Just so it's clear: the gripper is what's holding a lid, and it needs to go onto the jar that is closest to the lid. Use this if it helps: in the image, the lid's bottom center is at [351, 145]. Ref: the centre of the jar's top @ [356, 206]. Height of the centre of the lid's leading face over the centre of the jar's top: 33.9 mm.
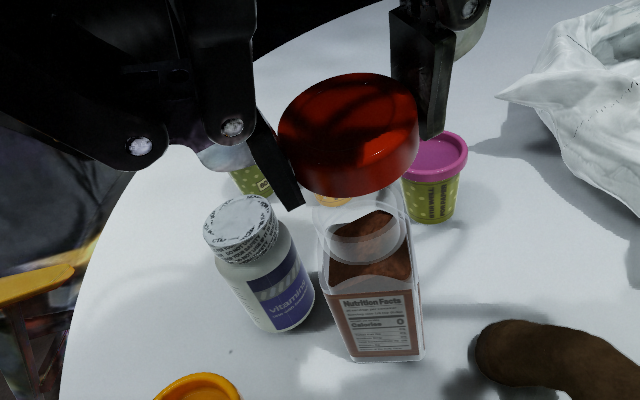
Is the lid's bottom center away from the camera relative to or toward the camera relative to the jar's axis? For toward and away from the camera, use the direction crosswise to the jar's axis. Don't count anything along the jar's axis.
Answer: Toward

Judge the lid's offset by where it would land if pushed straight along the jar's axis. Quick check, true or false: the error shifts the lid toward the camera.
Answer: True

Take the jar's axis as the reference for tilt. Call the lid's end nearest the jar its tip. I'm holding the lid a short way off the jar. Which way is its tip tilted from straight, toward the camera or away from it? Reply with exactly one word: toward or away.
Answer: away
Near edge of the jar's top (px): [363, 241]
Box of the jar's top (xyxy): [311, 176, 403, 242]
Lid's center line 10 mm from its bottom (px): [345, 123]
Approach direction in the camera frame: [0.23, 0.72, 0.66]
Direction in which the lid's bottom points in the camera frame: [0.24, 0.59, 0.77]
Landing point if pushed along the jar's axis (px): [366, 215]
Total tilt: 10°
